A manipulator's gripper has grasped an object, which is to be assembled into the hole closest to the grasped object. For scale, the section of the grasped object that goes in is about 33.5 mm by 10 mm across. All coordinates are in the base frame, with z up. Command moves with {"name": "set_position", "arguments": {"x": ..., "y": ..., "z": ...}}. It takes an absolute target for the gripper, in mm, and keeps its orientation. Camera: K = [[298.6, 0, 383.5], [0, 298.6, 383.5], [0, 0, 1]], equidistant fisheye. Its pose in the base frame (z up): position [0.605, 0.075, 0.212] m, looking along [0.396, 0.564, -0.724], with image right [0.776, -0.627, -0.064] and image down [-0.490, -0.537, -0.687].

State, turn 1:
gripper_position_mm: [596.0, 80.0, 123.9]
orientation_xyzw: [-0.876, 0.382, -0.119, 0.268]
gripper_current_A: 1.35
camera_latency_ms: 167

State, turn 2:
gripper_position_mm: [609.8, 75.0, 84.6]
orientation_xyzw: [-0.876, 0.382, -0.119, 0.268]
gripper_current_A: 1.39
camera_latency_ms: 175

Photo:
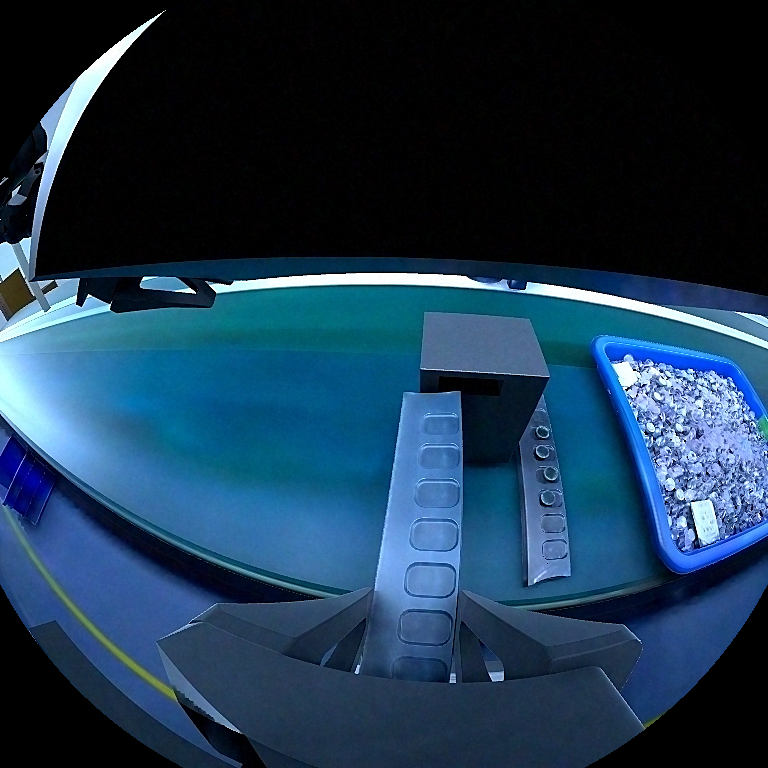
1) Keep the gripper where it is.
{"name": "set_position", "arguments": {"x": 609.8, "y": 75.0, "z": 84.6}}
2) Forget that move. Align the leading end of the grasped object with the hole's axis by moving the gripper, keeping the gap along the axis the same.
{"name": "set_position", "arguments": {"x": 624.4, "y": 59.2, "z": 94.7}}
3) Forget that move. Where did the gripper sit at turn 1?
[596.0, 80.0, 123.9]
